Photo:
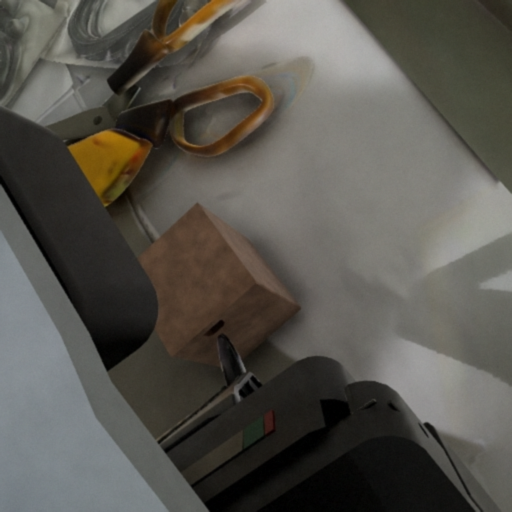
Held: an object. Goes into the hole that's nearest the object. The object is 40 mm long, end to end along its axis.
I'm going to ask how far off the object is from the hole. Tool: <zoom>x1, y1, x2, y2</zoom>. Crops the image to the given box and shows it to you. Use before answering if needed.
<zoom>180, 290, 280, 390</zoom>
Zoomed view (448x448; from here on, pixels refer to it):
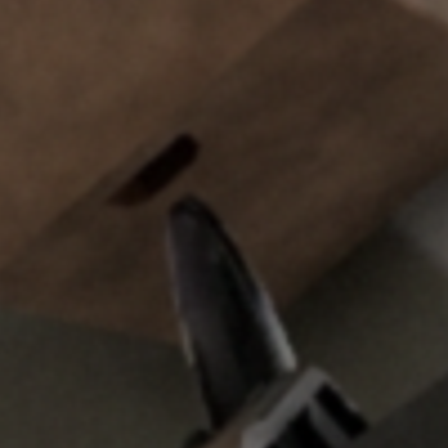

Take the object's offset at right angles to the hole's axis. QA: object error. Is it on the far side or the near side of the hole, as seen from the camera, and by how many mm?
Far side, 3 mm

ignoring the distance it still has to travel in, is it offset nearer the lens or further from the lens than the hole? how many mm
further from the lens, 3 mm

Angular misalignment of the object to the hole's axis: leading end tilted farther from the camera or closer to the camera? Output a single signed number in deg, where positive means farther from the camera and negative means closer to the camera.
12

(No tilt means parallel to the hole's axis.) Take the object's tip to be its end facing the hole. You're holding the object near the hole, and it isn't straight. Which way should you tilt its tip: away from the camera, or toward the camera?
toward

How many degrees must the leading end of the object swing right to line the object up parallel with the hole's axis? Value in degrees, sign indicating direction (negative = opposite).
-11

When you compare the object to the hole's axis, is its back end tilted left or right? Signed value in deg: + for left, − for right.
11

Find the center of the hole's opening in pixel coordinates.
(157, 174)

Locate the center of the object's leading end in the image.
(192, 208)

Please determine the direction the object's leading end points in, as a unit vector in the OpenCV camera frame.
[-0.32, -0.69, 0.65]

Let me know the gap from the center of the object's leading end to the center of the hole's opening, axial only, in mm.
3

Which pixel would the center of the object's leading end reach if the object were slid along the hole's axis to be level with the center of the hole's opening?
(175, 182)

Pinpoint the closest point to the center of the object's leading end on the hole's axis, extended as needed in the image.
(175, 200)

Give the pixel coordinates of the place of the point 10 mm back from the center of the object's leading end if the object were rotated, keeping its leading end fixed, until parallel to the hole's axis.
(258, 309)
